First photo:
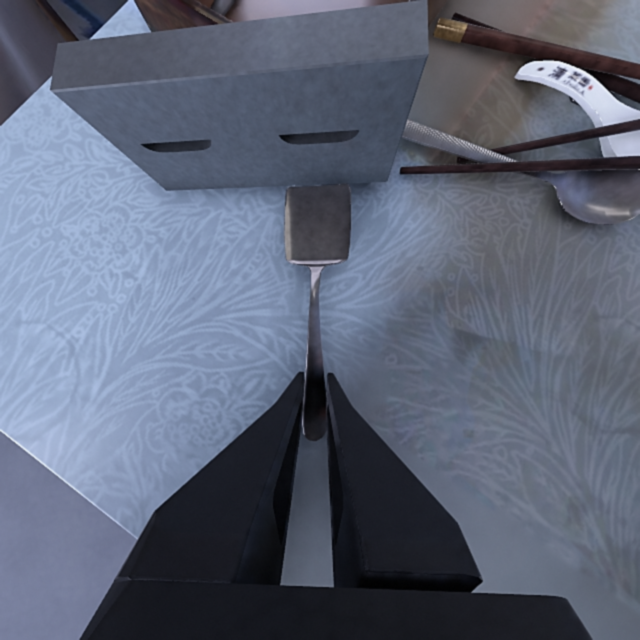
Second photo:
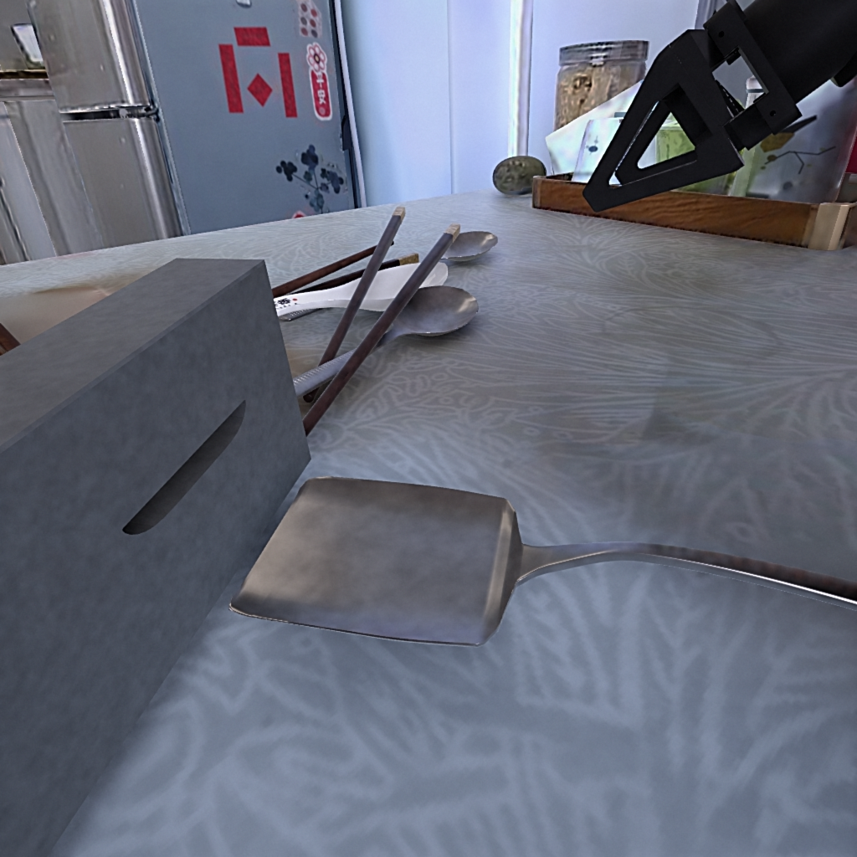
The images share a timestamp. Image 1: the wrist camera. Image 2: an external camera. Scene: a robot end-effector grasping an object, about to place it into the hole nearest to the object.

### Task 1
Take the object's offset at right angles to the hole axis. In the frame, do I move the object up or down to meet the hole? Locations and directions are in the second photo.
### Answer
up

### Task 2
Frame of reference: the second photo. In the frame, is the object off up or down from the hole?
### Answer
down

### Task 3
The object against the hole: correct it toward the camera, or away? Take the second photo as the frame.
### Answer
toward the camera

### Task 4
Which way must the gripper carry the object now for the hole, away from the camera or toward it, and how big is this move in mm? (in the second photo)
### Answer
Toward the camera, 11 mm.

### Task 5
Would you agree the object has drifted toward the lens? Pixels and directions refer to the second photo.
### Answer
No
